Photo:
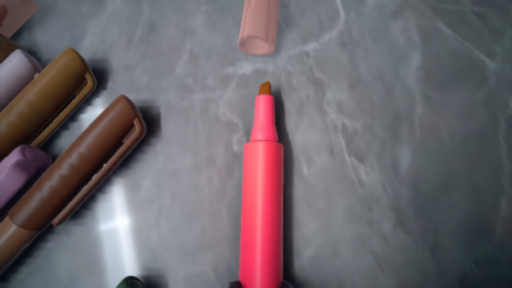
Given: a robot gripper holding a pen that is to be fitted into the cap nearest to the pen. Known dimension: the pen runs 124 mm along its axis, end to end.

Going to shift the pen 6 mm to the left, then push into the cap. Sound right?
No. Swing the pen's rear end 6° to the left, pivoting on its leading end. Then make that move, and push it straight in.
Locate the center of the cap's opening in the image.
(255, 46)
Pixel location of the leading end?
(266, 80)
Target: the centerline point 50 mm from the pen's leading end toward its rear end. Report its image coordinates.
(263, 207)
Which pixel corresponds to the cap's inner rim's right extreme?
(267, 48)
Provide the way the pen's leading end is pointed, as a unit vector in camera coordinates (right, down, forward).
[0.03, -0.98, 0.19]
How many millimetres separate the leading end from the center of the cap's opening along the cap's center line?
15 mm
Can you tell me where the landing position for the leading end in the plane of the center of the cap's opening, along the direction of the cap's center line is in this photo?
(270, 47)
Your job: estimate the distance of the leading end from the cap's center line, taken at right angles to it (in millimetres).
6 mm
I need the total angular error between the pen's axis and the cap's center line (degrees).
6°
